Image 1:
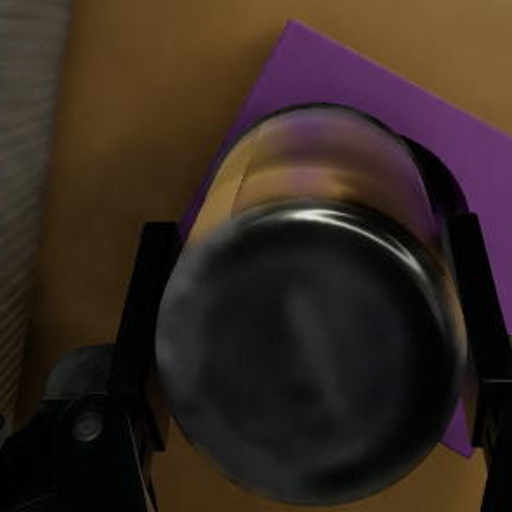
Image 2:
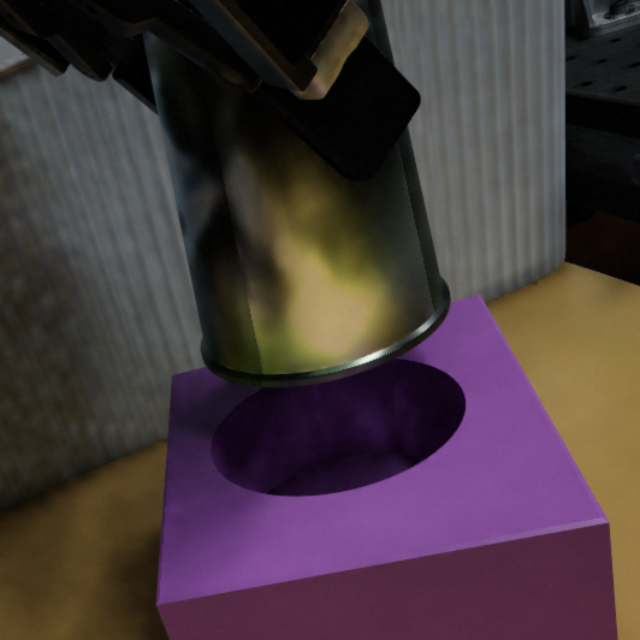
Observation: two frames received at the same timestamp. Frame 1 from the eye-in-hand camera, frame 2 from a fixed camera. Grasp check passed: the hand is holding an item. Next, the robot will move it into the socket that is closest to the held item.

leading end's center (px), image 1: (318, 216)
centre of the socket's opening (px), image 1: (365, 233)
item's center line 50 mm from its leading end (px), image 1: (314, 273)
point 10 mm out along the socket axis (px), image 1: (366, 243)
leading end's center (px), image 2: (320, 322)
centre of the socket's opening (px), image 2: (331, 422)
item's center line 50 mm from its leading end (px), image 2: (283, 146)
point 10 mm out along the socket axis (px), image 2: (324, 391)
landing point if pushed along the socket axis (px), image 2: (335, 388)
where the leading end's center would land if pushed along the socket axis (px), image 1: (320, 199)
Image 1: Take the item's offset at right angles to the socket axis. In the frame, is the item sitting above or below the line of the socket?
Above
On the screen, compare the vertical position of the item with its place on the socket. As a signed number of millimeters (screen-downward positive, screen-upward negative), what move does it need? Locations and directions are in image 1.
+10.9 mm
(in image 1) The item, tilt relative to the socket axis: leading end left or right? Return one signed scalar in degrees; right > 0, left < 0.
-1.2
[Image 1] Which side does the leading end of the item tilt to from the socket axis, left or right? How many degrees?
left, 1.2°
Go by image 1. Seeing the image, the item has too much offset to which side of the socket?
The left
